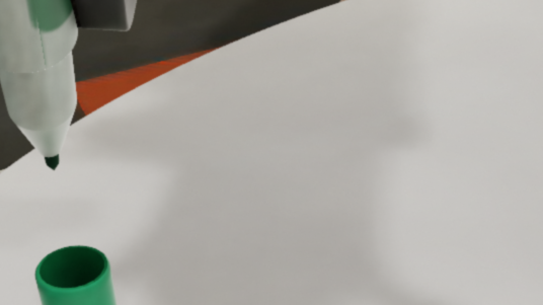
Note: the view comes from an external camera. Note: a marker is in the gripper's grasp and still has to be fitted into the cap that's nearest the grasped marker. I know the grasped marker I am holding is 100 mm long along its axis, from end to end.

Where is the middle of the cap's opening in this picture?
(71, 267)

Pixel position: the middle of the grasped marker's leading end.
(54, 170)

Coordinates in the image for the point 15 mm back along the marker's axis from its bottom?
(40, 97)

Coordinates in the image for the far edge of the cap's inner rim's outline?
(67, 248)

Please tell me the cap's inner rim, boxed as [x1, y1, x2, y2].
[39, 247, 104, 288]

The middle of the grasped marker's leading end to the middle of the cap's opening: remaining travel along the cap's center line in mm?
16 mm

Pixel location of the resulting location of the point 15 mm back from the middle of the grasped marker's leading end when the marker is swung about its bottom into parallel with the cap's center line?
(33, 67)

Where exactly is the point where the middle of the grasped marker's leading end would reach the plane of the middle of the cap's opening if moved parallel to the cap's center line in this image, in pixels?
(72, 265)

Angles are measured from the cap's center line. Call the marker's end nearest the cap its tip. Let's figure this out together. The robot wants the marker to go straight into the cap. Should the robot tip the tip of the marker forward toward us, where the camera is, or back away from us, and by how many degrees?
Forward toward us, 23.7 degrees.

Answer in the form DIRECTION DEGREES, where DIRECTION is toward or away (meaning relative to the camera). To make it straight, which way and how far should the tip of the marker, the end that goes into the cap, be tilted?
toward 23.7

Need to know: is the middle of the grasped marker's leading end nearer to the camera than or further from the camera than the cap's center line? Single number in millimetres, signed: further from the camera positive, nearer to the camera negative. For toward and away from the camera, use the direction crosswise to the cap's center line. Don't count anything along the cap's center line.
0

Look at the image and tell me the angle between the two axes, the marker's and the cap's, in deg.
23.7

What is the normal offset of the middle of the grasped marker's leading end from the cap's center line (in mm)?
0
